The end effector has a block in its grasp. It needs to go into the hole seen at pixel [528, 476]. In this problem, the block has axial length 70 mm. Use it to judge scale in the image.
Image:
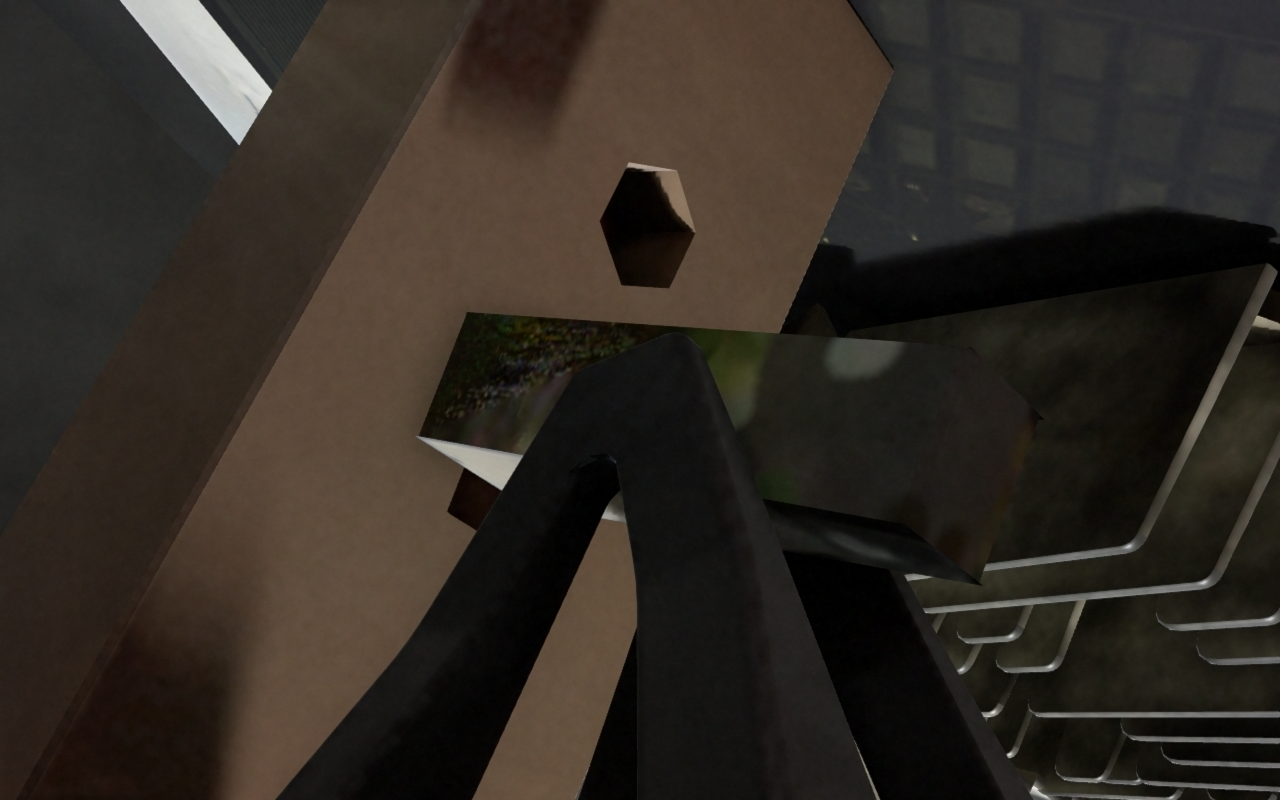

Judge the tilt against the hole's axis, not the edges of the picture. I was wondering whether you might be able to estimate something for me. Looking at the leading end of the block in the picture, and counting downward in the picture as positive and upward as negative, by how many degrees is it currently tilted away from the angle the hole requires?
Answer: +2°

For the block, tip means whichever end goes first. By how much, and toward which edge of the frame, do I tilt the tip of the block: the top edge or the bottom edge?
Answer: 2° toward the top edge

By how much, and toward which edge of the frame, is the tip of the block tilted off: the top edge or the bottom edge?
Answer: 2° toward the bottom edge

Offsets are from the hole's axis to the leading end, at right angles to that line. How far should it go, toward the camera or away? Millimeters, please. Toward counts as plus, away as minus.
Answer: -17.8 mm

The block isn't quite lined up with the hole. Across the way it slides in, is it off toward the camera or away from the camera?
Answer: toward

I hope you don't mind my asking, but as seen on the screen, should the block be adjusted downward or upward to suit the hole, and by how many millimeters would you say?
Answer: Downward, 7.6 mm

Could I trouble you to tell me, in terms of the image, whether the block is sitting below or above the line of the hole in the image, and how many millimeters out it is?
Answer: Above, 7.6 mm

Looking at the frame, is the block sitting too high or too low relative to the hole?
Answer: Too high

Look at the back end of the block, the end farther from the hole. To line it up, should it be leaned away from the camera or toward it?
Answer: Away

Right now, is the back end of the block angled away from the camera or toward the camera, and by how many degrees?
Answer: Toward the camera, 4 degrees
